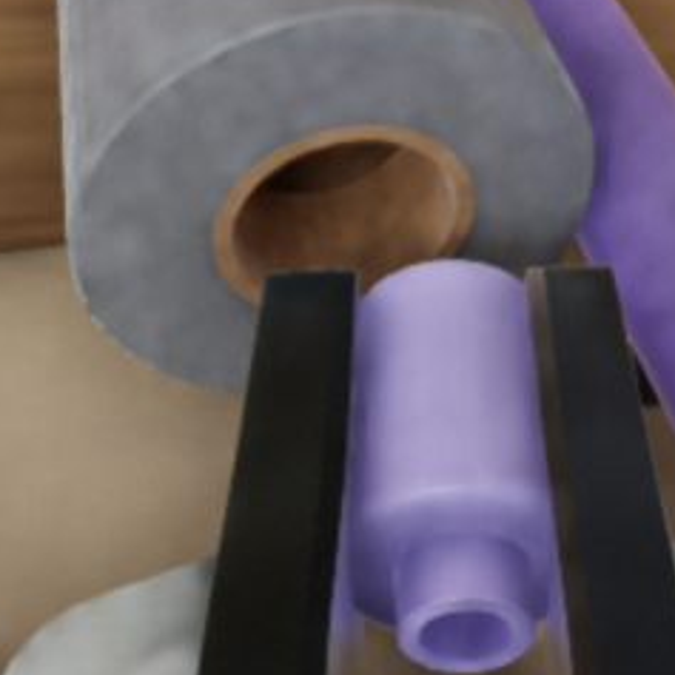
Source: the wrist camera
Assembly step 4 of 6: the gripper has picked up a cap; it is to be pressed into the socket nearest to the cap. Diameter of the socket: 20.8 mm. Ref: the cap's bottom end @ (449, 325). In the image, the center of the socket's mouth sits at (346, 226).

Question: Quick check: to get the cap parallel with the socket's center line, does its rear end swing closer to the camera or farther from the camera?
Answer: Farther
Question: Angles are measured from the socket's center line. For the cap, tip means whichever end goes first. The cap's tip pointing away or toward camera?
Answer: away
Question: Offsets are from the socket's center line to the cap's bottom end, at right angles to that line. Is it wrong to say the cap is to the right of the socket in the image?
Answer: No
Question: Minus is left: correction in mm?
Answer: -5.8 mm
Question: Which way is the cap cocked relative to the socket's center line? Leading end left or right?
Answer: Right
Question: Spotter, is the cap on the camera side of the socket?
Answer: Yes
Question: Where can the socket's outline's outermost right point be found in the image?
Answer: (455, 191)
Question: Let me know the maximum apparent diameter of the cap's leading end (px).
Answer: 198 px
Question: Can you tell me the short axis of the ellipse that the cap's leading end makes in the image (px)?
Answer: 134 px
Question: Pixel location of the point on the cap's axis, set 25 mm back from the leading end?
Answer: (459, 626)
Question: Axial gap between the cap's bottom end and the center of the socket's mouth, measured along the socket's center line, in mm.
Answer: 16.2 mm
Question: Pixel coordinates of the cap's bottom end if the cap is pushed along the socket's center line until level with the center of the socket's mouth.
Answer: (402, 188)
